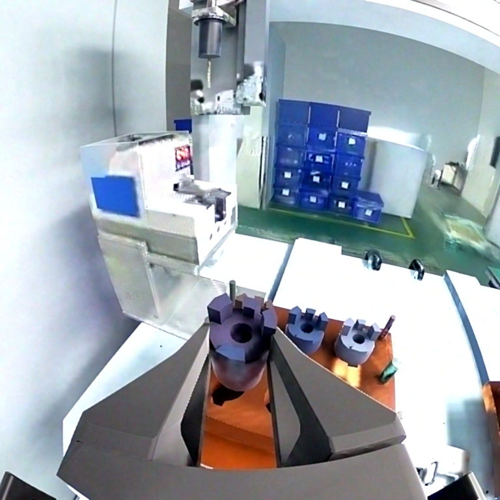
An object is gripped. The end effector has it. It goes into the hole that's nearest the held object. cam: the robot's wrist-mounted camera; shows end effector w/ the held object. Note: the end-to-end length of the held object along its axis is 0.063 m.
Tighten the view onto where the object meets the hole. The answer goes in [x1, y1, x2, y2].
[120, 250, 330, 460]
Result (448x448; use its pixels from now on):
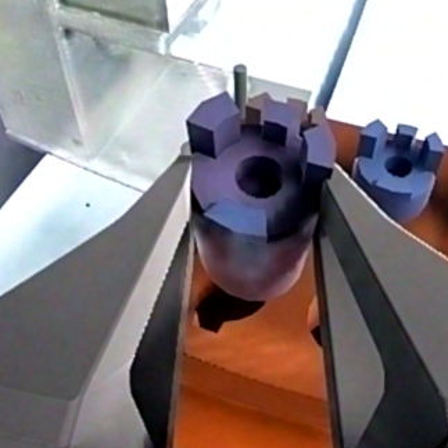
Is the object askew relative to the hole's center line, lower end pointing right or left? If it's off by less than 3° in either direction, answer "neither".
neither
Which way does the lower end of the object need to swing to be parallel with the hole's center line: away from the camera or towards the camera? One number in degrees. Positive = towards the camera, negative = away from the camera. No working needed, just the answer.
+12
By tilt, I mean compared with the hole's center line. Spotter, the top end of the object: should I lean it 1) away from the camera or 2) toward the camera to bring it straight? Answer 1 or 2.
1
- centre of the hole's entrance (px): (225, 285)
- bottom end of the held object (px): (252, 255)
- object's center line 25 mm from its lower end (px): (254, 223)
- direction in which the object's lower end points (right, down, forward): [-0.05, 0.72, 0.69]
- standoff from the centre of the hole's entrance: 20.9 mm
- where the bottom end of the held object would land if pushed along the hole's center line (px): (253, 286)
